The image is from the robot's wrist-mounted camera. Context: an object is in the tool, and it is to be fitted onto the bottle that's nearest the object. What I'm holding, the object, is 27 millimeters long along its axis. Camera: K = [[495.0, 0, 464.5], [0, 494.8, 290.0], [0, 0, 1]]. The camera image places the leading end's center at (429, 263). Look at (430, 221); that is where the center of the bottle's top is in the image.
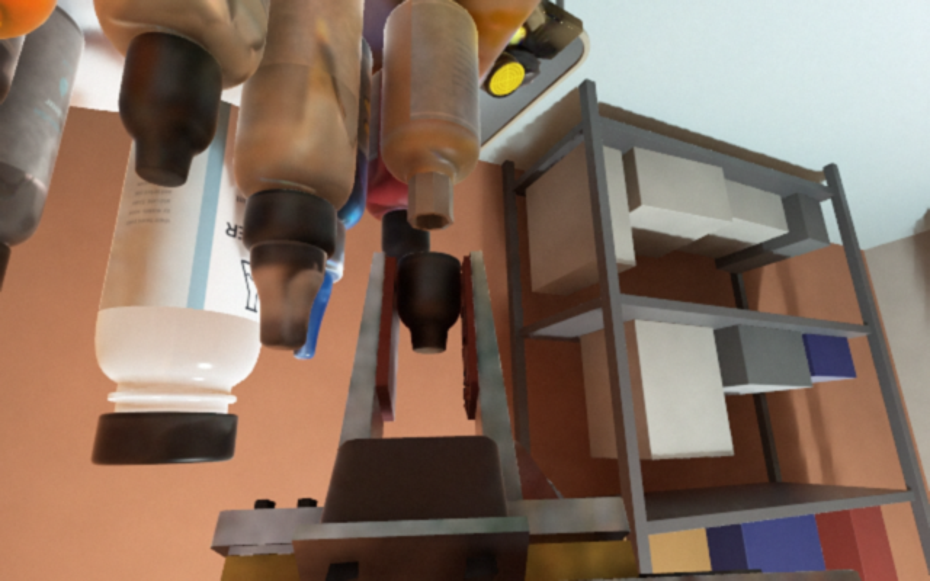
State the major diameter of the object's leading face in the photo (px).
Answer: 64 px
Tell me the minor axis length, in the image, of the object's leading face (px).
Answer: 24 px
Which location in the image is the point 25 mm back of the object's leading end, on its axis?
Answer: (428, 343)
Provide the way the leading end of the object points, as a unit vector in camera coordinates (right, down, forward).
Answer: [-0.02, -0.94, 0.33]
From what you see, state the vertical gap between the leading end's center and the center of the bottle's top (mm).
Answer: 16 mm
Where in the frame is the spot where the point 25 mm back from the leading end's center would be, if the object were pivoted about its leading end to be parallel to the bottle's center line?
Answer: (429, 344)
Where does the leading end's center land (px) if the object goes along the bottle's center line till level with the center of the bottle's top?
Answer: (429, 215)
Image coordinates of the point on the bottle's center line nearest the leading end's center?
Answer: (430, 269)
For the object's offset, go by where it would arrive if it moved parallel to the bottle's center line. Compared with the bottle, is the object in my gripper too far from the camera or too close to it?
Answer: It's too close to the camera.
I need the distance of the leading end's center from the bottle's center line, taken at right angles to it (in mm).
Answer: 5 mm
